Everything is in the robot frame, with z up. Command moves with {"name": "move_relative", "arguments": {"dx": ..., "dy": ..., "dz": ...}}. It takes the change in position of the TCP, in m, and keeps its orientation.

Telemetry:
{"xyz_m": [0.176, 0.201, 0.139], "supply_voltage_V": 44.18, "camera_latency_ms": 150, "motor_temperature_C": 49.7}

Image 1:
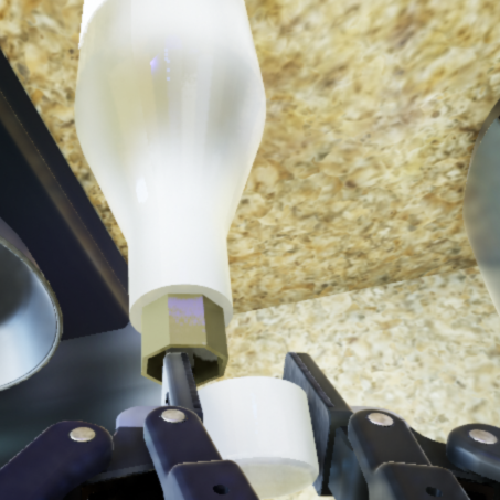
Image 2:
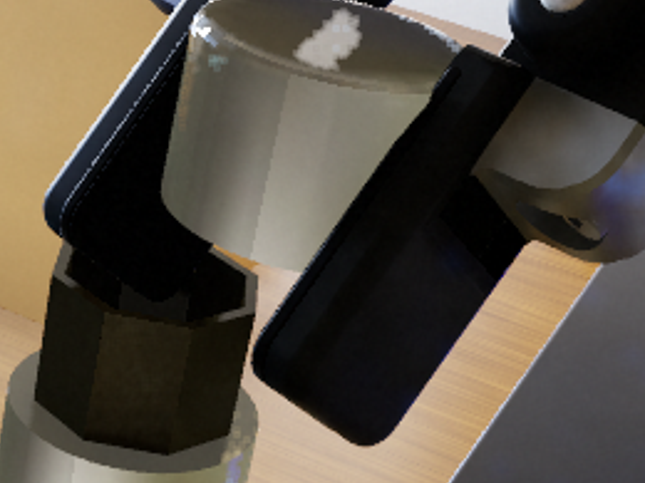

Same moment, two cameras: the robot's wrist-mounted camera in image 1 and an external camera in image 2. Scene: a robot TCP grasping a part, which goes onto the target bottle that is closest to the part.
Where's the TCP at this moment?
[0.176, 0.201, 0.139]

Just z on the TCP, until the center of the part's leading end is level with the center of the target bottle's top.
{"name": "move_relative", "arguments": {"dx": 0.000, "dy": 0.000, "dz": -0.014}}

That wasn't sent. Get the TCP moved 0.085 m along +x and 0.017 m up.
{"name": "move_relative", "arguments": {"dx": 0.085, "dy": 0.000, "dz": 0.017}}
